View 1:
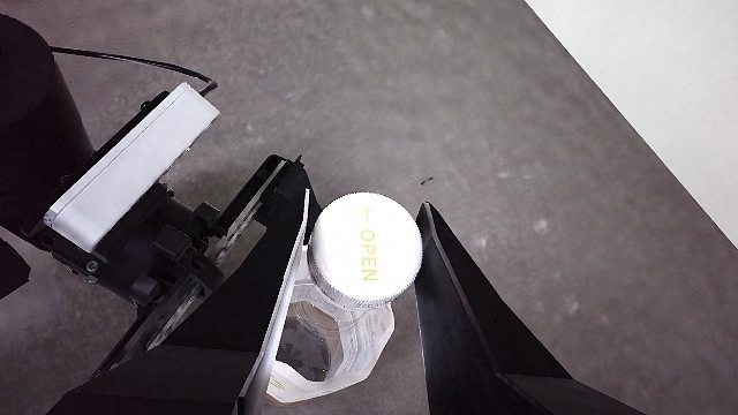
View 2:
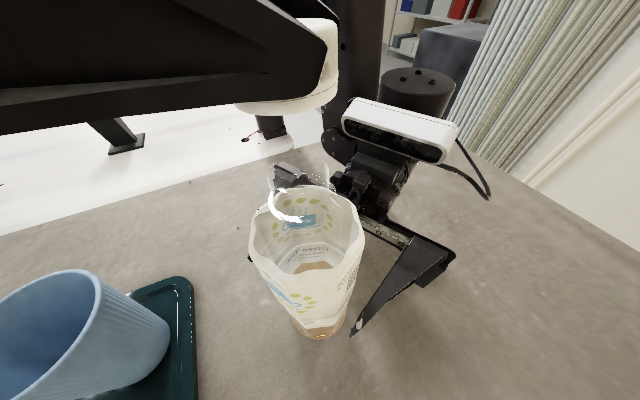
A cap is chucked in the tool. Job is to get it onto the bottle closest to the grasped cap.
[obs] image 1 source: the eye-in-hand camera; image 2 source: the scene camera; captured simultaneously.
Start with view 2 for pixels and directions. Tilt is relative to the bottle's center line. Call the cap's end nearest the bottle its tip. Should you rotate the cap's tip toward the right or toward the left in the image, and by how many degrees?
Toward the left, 2°
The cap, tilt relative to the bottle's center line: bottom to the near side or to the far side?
Near side
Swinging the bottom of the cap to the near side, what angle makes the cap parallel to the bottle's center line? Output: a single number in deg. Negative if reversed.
-3
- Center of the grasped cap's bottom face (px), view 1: [358, 259]
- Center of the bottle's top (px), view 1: [341, 285]
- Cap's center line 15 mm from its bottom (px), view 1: [369, 243]
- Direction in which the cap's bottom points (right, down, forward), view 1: [-0.20, 0.39, 0.90]
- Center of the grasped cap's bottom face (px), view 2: [285, 93]
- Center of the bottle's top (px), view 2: [298, 172]
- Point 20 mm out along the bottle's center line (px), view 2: [291, 124]
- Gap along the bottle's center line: 29.3 mm
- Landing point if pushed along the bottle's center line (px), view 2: [296, 170]
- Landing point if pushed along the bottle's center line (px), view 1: [339, 287]
